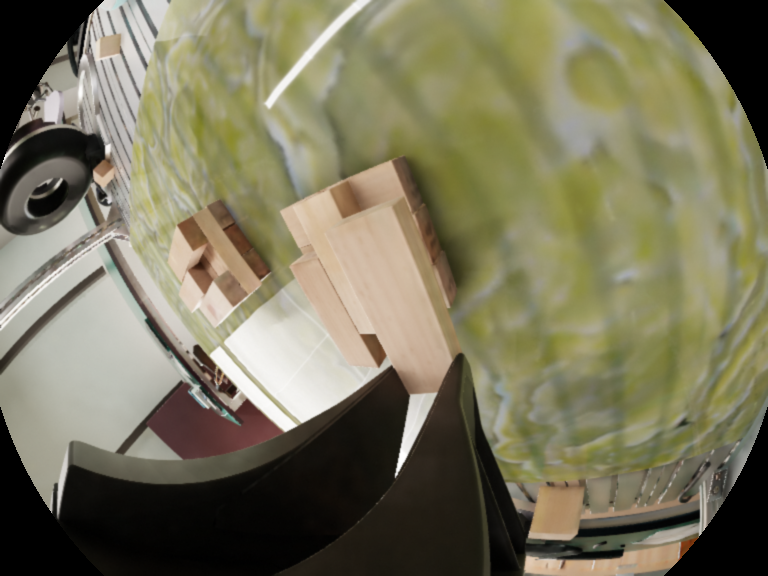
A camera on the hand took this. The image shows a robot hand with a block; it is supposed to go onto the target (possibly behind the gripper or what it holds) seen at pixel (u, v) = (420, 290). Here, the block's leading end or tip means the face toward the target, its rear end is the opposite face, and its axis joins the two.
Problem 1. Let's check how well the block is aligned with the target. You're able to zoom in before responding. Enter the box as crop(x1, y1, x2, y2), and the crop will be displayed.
crop(290, 160, 530, 400)
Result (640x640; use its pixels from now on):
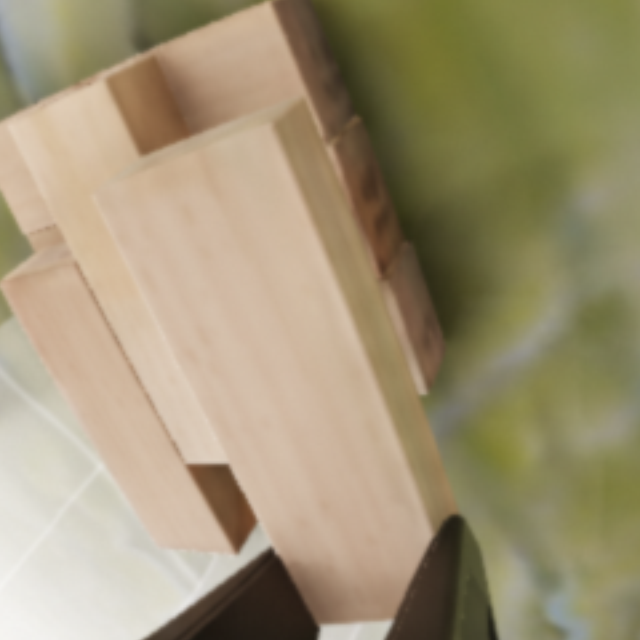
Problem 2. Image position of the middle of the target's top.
(348, 346)
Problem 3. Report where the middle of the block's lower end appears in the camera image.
(324, 371)
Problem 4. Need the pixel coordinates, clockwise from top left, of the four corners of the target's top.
(264, 296), (391, 277), (431, 396), (310, 404)
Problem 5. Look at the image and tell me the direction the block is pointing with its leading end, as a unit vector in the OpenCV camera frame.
[0.29, -0.50, 0.82]
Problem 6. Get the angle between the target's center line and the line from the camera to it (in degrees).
40.1°
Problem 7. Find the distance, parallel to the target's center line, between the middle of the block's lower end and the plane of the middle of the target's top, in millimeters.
24.7 mm
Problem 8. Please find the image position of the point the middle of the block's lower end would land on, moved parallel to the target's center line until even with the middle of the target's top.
(376, 285)
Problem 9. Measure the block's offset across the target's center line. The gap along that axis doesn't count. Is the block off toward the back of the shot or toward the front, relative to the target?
Toward the front
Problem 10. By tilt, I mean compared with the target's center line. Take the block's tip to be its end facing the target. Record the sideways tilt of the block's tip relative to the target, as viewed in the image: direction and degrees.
Left, 5.7°
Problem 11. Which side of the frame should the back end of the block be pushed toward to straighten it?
Left
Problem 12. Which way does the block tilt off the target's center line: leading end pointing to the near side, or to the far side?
Far side
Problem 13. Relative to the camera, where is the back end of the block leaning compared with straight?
Toward the camera
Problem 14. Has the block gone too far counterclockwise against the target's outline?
Yes
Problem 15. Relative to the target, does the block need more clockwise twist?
Yes.
